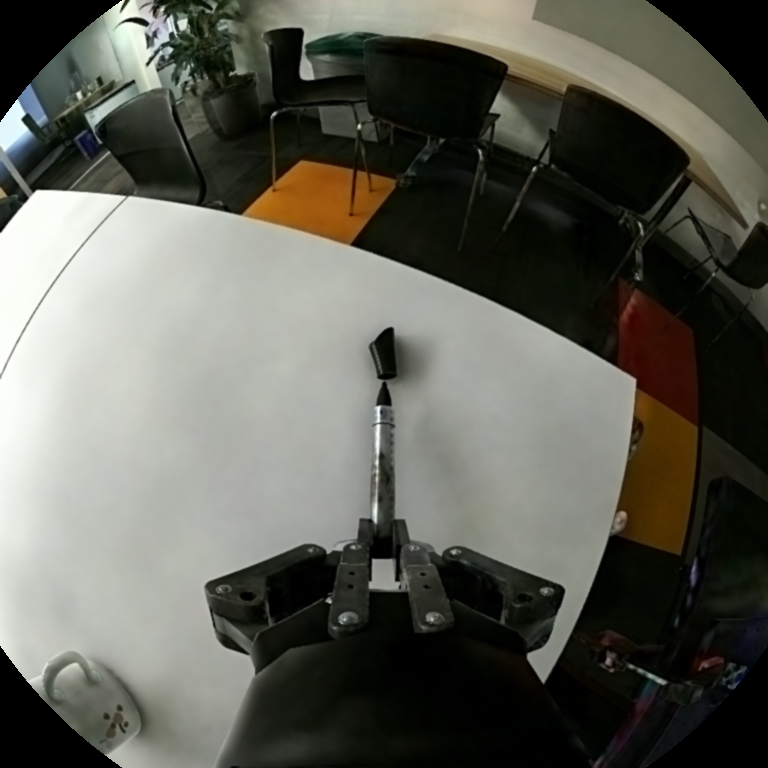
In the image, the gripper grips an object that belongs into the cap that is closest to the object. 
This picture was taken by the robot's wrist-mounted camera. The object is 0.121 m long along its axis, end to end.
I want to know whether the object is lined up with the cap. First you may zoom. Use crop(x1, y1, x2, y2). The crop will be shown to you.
crop(330, 330, 430, 430)
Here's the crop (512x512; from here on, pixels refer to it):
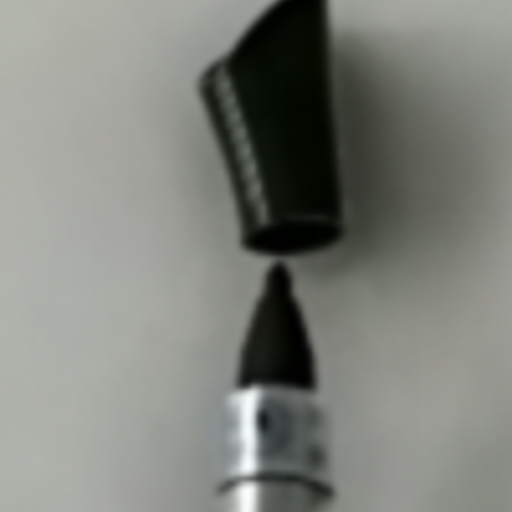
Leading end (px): x=277, y=262
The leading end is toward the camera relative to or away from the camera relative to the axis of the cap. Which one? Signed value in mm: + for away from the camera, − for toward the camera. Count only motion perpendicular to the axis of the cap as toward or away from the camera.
-7.1
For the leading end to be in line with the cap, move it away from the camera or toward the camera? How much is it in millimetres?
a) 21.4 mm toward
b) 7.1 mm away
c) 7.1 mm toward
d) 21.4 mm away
b
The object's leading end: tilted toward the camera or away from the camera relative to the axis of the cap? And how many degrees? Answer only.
13° away
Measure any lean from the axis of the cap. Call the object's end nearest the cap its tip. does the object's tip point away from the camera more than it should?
yes
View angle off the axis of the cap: 69°
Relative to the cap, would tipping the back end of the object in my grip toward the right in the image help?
Yes
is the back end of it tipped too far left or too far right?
left
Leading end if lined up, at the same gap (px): x=299, y=276
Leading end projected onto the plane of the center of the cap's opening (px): x=273, y=221
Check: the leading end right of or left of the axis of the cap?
Left
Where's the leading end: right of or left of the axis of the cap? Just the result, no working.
Left
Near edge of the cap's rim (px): x=292, y=219
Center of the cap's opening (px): x=294, y=236
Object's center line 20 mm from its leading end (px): x=276, y=388
